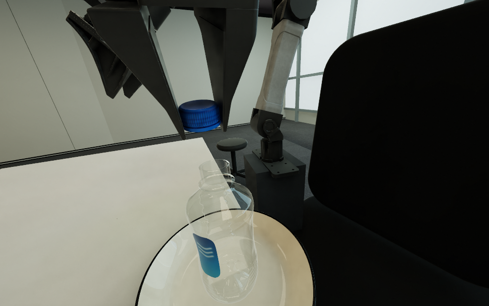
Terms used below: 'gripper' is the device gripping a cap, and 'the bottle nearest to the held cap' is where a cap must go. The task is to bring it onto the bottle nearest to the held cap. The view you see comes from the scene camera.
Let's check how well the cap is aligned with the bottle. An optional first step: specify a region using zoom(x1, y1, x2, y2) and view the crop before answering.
zoom(140, 80, 260, 200)
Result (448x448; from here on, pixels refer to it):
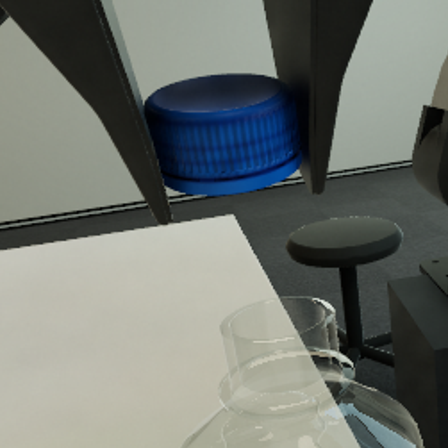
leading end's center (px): [231, 164]
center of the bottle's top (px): [277, 317]
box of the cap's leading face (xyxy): [158, 139, 302, 196]
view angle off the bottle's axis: 67 degrees
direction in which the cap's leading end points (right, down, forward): [0.03, 0.84, 0.54]
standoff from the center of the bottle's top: 35 mm
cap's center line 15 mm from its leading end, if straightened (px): [220, 96]
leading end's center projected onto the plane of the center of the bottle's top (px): [255, 306]
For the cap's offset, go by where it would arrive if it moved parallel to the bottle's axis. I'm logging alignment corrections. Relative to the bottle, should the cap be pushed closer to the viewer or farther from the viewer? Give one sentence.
It should be pushed closer to the viewer.
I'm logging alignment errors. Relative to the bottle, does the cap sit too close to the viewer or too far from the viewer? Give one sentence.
It sits too far from the viewer.
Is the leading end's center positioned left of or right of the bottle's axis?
left
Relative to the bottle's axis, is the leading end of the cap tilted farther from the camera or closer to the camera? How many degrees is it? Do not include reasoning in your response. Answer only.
farther, 13 degrees
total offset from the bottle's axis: 10 mm
